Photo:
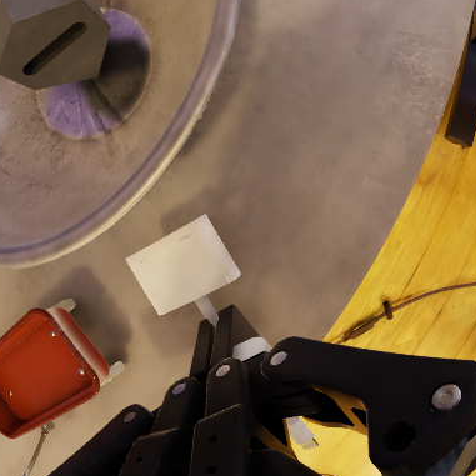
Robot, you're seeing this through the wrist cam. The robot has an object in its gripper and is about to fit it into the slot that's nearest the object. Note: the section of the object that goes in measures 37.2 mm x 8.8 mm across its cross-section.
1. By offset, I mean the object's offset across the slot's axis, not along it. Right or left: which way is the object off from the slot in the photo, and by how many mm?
Right, 4 mm
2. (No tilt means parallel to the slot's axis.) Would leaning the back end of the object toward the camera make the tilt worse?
No
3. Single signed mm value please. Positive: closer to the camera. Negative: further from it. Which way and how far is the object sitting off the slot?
-5
